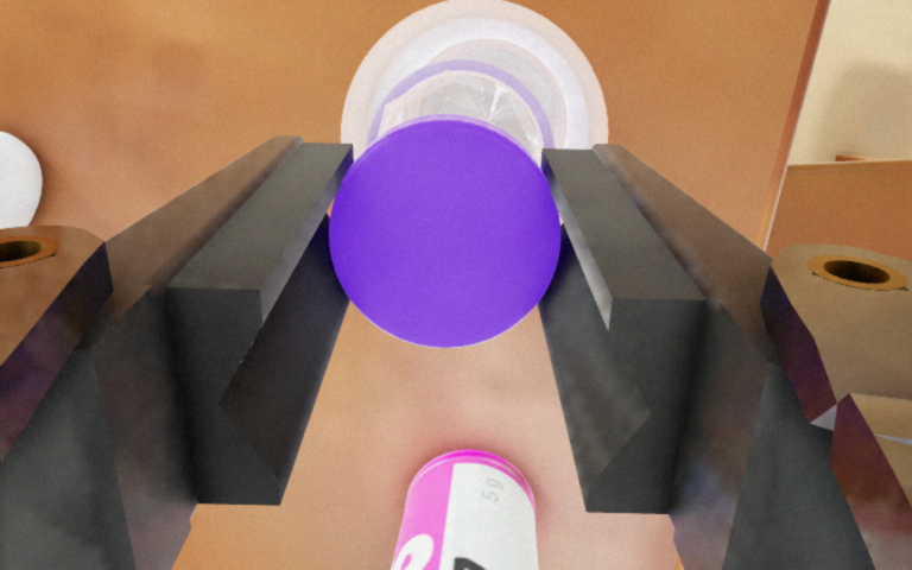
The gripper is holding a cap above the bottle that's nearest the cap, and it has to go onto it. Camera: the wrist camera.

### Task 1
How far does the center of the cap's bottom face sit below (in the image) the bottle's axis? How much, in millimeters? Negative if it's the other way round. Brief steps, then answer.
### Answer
Leading end at (446, 225), bottle at (456, 163)
Gap along the axis ≈ 3.9 mm
Pushed straight on, it lands at (448, 221)
Its miss has a component of 57.8 px down in the image
Scale that way ≈ 6.48 px/mm
Offset = 57.8 / 6.48 = 8.9 mm
So: 8.9
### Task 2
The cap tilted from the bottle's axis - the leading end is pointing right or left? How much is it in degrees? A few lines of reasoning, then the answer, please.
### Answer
Leading end at (446, 225)
10 mm back along its center line: (444, 238)
If it were straight, that would be at (440, 237)
The difference has a component of 4.5 px right
At about 7.26 px/mm, that's 4.5 / 7.26 = 0.6 mm
Its rear end leans asin(0.6 / 10) = 3° that way, so its leading end points left
So: left, 3°
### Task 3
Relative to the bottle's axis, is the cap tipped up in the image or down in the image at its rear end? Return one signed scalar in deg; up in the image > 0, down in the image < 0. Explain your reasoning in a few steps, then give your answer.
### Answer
Leading end at (446, 225)
10 mm back along its center line: (444, 238)
If it were straight, that would be at (440, 237)
The difference has a component of 0.3 px down in the image
At about 7.17 px/mm, that's 0.3 / 7.17 = 0.0 mm
Its rear end leans asin(0.0 / 10) = 0° that way
So: 0
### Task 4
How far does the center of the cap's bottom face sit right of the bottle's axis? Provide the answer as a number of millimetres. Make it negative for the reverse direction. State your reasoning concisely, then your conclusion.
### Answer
Leading end at (446, 225), bottle at (456, 163)
Gap along the axis ≈ 3.9 mm
Pushed straight on, it lands at (448, 221)
Its miss has a component of 8.3 px left
Scale that way ≈ 6.46 px/mm
Offset = 8.3 / 6.46 = 1.3 mm
So: -1.3
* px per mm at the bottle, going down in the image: 6.6
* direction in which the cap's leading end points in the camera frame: [0.00, -0.26, 0.97]
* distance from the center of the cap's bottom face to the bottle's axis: 9.0 mm
